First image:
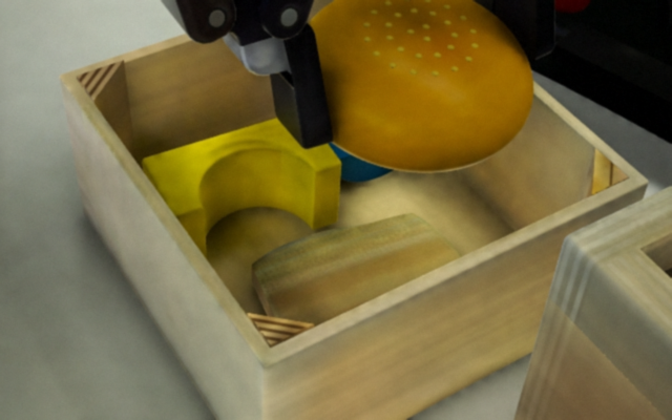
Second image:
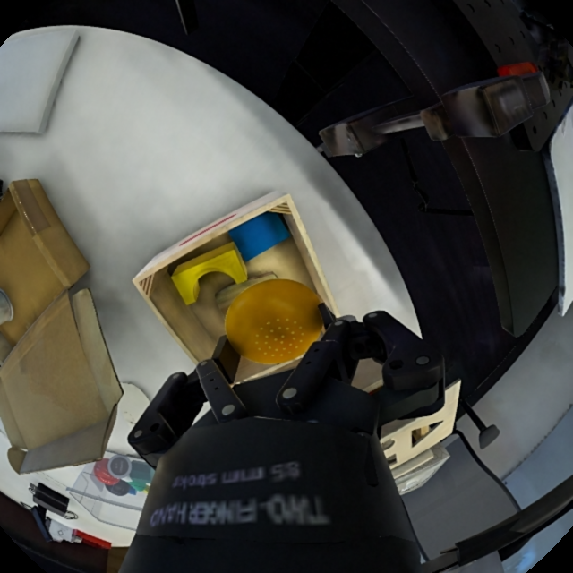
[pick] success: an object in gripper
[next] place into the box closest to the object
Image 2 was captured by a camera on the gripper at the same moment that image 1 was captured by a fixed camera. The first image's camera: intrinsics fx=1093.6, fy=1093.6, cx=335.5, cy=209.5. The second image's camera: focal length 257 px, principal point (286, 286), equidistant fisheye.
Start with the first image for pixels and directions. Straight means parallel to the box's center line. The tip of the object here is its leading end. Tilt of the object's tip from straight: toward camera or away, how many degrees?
Away, 5°
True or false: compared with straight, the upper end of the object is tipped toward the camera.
True
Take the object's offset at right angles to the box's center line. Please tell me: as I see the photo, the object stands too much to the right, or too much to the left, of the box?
Too much to the right
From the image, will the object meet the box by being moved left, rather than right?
Yes
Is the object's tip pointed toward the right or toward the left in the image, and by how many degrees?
Toward the left, 3°
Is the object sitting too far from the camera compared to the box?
Yes
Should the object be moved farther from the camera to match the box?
No
